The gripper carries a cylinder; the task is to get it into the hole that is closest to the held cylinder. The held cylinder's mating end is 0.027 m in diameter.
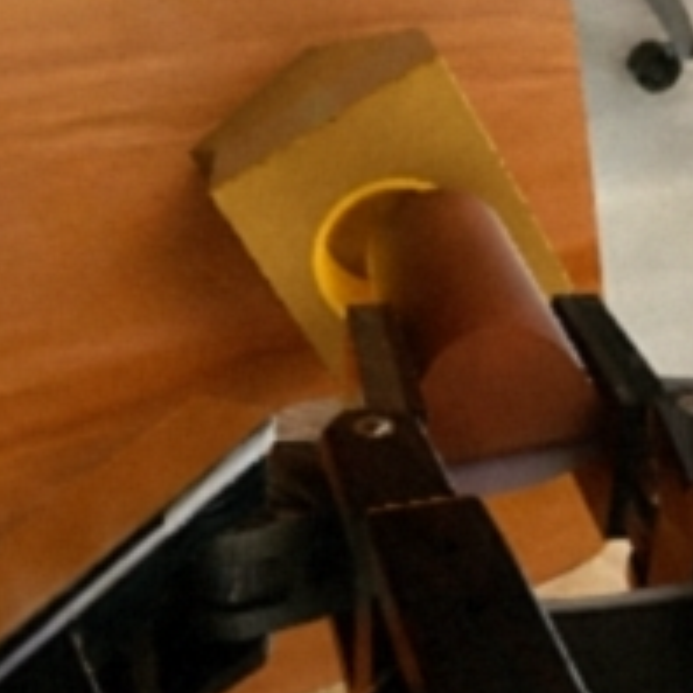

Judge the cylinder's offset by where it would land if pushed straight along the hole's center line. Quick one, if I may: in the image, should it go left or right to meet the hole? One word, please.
left

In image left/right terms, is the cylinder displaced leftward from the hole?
No

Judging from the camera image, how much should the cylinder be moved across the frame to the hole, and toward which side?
8 mm toward the left
